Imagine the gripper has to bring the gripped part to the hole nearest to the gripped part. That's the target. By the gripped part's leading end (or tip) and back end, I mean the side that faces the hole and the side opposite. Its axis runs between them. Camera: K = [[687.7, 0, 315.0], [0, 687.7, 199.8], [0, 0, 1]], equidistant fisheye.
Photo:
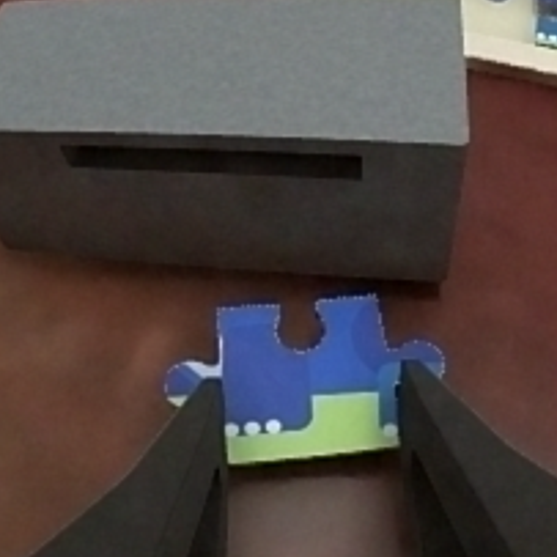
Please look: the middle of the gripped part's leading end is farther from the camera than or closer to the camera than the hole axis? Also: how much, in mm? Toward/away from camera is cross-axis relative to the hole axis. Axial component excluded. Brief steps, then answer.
Leading end at (296, 305), hole at (203, 161)
Gap along the axis ≈ 11.3 mm
Pushed straight in, it lands at (304, 254)
Its miss has a component of 70.4 px farther from the camera
Scale that way ≈ 3.24 px/mm
Offset = 70.4 / 3.24 = 21.7 mm
So: farther, 21.7 mm
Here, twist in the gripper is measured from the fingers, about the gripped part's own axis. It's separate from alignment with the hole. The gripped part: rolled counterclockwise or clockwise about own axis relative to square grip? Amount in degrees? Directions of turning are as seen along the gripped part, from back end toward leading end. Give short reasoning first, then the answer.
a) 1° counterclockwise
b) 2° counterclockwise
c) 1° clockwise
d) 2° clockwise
Across its leading end, its midline runs from (217, 311) to (374, 298)
Square in the fingers, that would run from (218, 313) to (374, 296)
So it's rolled about 2° clockwise
So: d
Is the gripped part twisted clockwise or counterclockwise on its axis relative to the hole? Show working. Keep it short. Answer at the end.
Across its leading end, its midline runs from (217, 311) to (374, 298)
Matched to the hole, that would run from (219, 316) to (375, 293)
So it's rolled about 7° clockwise
So: clockwise
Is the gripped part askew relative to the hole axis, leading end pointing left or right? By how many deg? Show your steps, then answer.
Leading end at (296, 305)
20 mm back along its center line: (310, 406)
If it were straight, that would be at (281, 406)
The difference has a component of 27.8 px right
At about 5.82 px/mm, that's 27.8 / 5.82 = 4.8 mm
Its back end leans asin(4.8 / 20) = 14° that way, so its leading end points left
So: left, 14°
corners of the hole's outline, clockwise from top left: (58, 144), (362, 155), (362, 180), (69, 167)
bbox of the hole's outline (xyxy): [58, 144, 362, 180]
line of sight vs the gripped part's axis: 62°
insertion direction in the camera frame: [0.12, -0.79, 0.61]
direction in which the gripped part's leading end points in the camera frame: [-0.13, -0.79, 0.60]
